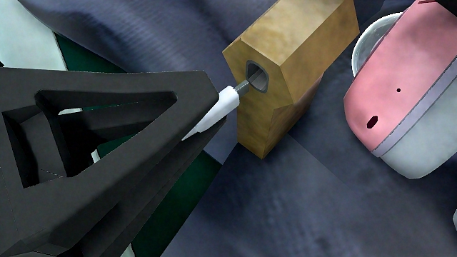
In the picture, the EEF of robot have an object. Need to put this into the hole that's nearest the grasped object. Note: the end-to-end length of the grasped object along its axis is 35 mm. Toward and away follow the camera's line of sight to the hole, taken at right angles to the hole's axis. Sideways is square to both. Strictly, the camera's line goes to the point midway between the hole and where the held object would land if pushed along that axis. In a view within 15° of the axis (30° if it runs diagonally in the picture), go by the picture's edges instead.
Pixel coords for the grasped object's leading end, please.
[247, 85]
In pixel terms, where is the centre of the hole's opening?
[256, 77]
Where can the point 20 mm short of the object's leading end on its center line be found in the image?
[208, 114]
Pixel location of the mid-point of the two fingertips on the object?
[216, 95]
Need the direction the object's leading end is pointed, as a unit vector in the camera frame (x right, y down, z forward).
[0.78, -0.60, 0.19]
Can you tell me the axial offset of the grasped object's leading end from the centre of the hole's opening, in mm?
2.9 mm
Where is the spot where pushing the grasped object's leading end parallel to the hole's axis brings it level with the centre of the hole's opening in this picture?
[251, 81]
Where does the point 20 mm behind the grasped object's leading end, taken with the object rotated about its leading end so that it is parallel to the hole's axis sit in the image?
[214, 118]
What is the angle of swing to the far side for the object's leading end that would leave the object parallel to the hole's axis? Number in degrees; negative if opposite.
8
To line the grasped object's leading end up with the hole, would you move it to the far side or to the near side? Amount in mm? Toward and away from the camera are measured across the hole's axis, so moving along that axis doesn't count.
near side, 5.7 mm
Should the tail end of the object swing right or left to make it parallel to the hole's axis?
right
